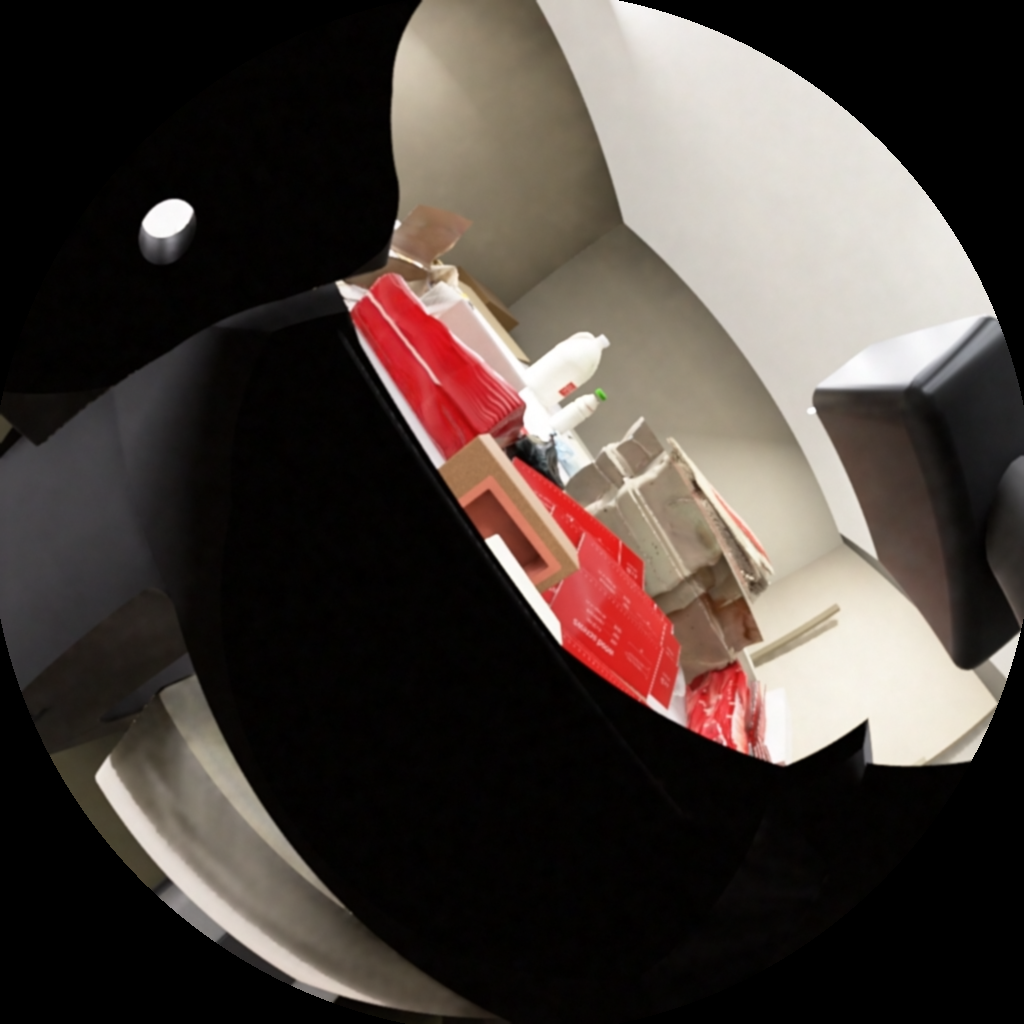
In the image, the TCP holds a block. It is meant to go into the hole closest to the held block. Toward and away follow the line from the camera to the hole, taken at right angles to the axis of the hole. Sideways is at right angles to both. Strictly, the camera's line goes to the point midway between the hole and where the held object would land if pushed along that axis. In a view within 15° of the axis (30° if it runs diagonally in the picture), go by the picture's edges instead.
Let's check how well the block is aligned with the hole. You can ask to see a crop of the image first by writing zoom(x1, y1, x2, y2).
zoom(350, 450, 640, 740)
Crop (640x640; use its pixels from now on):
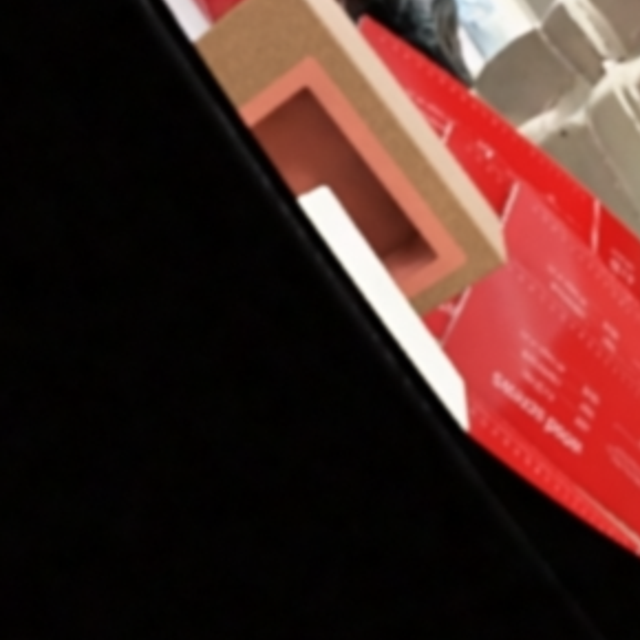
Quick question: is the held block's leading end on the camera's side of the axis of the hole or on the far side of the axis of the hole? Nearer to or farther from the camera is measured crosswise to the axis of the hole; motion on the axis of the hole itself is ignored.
Far side
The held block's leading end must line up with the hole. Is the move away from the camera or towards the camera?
Towards
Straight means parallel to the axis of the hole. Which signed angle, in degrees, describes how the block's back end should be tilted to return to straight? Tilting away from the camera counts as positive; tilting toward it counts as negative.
+13°
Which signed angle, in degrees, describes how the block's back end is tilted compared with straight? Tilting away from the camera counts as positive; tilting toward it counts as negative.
-13°
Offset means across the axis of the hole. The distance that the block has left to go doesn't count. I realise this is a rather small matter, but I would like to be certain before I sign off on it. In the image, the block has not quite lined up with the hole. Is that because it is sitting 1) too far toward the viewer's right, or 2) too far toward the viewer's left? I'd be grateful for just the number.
1
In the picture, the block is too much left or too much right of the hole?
Too much right
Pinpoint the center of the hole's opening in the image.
(281, 237)
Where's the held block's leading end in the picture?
(287, 357)
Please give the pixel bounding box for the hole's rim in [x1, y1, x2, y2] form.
[133, 83, 440, 370]
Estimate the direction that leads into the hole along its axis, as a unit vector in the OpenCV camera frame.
[0.11, -0.24, 0.96]
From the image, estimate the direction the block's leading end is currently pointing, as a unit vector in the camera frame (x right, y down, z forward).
[0.09, 0.00, 1.00]
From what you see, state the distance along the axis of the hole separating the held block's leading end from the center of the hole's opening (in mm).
45.8 mm
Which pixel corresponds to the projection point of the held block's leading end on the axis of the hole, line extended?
(251, 290)
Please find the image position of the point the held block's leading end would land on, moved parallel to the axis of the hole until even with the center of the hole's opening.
(311, 297)
